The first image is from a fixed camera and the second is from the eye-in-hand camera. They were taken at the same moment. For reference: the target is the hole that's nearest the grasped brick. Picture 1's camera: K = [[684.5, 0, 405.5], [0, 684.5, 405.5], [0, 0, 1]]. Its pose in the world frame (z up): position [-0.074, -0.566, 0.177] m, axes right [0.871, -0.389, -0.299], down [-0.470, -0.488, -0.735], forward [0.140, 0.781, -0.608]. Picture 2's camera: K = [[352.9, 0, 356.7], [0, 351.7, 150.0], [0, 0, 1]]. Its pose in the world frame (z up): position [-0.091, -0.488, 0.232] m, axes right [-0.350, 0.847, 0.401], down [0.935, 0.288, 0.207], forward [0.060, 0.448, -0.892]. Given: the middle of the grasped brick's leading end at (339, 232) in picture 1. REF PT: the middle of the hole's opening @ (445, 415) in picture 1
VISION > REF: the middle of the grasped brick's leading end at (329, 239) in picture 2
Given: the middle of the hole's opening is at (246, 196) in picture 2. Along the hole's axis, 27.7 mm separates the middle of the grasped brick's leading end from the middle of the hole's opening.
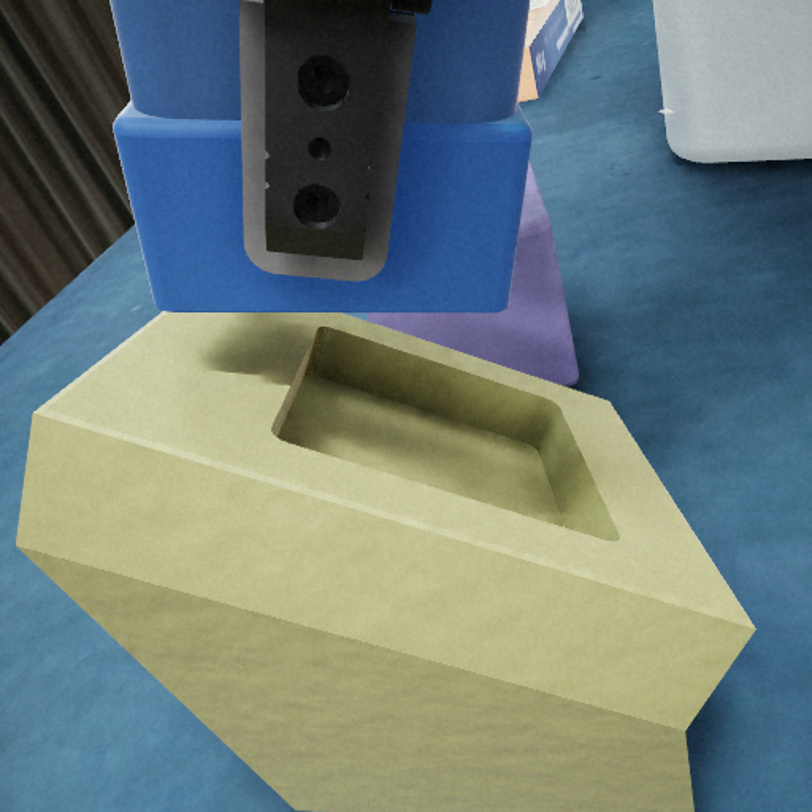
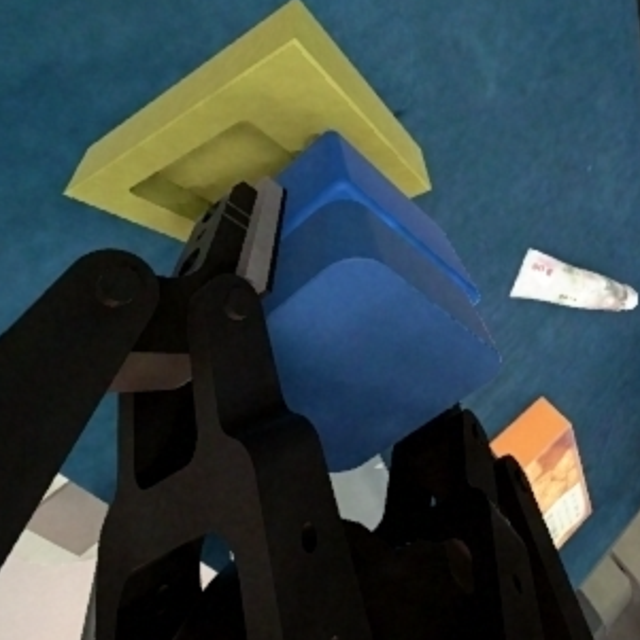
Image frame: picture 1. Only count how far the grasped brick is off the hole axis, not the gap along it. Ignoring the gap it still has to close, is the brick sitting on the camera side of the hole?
No

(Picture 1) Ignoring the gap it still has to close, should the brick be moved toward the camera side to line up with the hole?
Yes

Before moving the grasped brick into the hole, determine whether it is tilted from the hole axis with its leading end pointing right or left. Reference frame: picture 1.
Right

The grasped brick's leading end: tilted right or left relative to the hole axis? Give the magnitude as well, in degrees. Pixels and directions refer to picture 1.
15° right

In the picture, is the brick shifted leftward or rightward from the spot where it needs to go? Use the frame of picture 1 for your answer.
It's shifted leftward.

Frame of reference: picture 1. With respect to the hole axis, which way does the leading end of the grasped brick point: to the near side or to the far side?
Far side

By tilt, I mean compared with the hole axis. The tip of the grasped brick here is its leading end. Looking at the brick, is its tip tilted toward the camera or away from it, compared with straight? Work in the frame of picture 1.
away

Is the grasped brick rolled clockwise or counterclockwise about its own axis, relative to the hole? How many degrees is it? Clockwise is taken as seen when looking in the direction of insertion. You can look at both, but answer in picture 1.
7° counterclockwise
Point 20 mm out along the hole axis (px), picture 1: (478, 331)
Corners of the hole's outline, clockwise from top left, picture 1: (319, 323), (557, 401), (624, 546), (266, 436)
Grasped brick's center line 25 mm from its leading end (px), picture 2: (336, 294)
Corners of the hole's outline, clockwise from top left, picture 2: (125, 190), (245, 117), (353, 200), (248, 245)
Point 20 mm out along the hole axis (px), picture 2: (241, 238)
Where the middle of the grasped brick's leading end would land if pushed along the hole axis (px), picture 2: (326, 178)
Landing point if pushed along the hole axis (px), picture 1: (304, 349)

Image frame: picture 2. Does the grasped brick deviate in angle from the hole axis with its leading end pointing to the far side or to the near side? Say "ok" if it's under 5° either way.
Far side

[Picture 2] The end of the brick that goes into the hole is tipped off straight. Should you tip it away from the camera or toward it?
toward
